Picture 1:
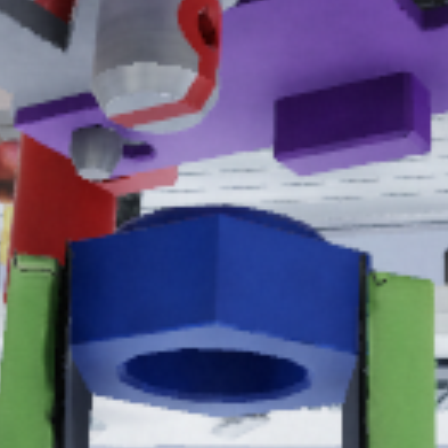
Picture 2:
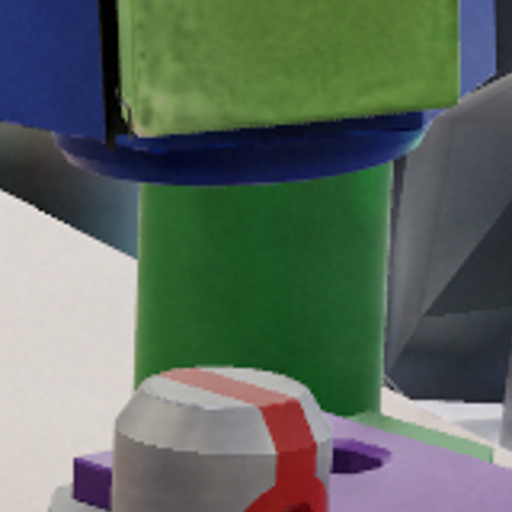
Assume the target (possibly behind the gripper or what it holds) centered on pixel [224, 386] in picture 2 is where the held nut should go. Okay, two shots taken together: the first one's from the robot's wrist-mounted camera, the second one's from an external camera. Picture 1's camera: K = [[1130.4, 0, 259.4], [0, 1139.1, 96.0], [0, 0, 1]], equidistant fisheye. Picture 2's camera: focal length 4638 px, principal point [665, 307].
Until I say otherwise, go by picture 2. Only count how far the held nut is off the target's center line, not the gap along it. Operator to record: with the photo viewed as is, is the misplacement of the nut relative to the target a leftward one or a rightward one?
Rightward
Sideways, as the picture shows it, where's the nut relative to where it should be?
Too far right
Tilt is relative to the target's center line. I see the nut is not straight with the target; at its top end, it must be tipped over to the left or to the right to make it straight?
It must be tipped to the right.
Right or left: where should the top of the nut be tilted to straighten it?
right
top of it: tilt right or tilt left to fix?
right
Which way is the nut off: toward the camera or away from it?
Away from the camera, 9 mm.
